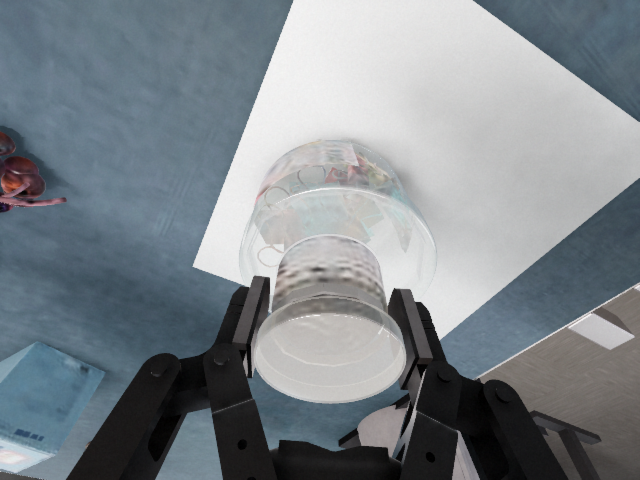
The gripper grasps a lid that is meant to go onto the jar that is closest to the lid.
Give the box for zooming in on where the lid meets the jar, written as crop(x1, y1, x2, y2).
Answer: crop(220, 220, 450, 450)
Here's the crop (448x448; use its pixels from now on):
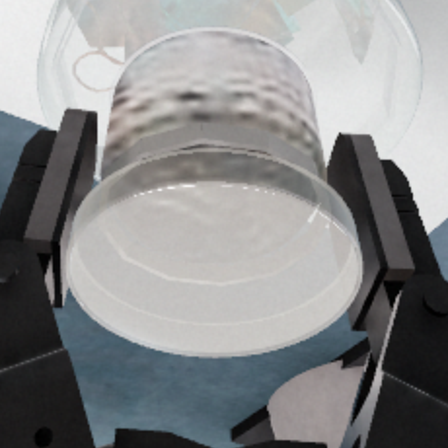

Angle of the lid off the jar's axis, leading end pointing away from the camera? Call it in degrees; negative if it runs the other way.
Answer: 1.4

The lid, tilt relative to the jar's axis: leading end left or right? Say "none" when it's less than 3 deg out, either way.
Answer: none

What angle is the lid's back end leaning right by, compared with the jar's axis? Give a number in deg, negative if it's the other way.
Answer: -0.1

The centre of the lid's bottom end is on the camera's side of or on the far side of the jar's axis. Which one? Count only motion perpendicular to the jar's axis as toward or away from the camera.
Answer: camera's side

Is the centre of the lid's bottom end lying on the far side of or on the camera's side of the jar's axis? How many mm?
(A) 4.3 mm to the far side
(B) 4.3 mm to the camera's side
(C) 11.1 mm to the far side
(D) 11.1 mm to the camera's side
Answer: B
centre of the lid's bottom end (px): (213, 248)
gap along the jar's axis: 10.2 mm
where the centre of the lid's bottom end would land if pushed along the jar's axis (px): (213, 208)
